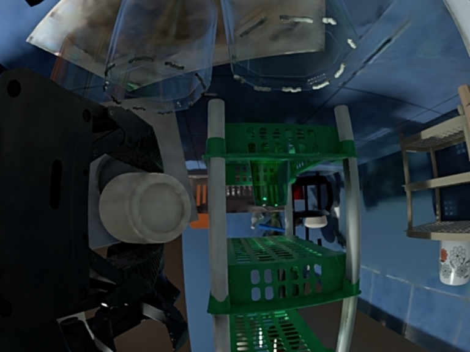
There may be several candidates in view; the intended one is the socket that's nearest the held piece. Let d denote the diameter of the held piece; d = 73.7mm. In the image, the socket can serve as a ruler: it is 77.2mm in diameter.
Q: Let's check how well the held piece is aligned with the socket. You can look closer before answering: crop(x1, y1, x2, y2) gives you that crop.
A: crop(30, 122, 260, 352)
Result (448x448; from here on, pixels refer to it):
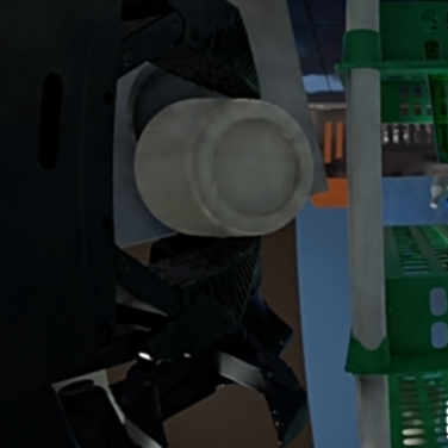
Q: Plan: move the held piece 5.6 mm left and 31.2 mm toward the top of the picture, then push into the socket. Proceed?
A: No. Tilt the held piece's tail end 13° left, pivoting on its leading end. Then make that move, and push it straight in.
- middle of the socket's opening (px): (192, 111)
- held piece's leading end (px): (200, 167)
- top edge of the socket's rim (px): (198, 45)
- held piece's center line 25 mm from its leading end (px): (213, 167)
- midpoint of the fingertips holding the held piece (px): (256, 167)
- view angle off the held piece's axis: 15°
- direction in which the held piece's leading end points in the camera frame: [-0.67, 0.13, 0.73]
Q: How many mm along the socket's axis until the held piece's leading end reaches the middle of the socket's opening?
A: Hard to tell when looking along the axis: about 0 to 12 mm. A look from the side would help.
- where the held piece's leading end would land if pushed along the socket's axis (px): (199, 167)
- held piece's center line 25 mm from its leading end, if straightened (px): (202, 167)
